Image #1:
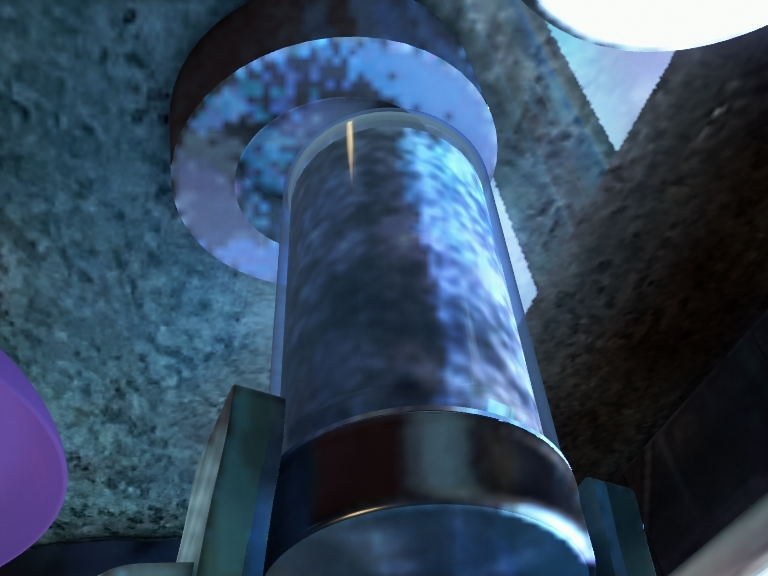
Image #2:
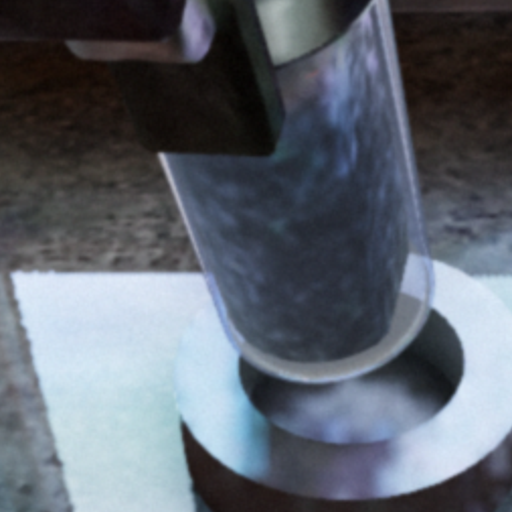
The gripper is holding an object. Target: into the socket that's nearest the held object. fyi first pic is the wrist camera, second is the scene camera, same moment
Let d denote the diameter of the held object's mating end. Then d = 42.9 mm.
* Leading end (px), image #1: (386, 193)
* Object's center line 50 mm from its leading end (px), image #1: (402, 365)
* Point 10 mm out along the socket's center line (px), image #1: (346, 213)
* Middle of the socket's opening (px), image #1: (339, 181)
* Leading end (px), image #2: (328, 302)
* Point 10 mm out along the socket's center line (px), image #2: (349, 322)

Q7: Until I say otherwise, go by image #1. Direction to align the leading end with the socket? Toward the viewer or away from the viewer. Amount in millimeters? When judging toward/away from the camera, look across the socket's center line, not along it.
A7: Away, 1.0 mm

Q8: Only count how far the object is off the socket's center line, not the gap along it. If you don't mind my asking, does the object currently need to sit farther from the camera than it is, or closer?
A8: farther

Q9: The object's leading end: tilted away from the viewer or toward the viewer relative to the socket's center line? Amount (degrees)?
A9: Away, 10 deg
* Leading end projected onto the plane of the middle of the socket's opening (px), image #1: (379, 168)
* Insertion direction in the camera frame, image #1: [-0.18, -0.75, 0.63]

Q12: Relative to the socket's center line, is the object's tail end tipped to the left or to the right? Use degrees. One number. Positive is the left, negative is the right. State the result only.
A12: 6

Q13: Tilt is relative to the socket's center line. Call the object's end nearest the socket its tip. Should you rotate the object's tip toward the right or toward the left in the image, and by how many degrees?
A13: Toward the left, 6°
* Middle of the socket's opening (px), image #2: (350, 359)
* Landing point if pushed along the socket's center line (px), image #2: (330, 331)
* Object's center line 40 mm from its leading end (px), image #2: (290, 159)
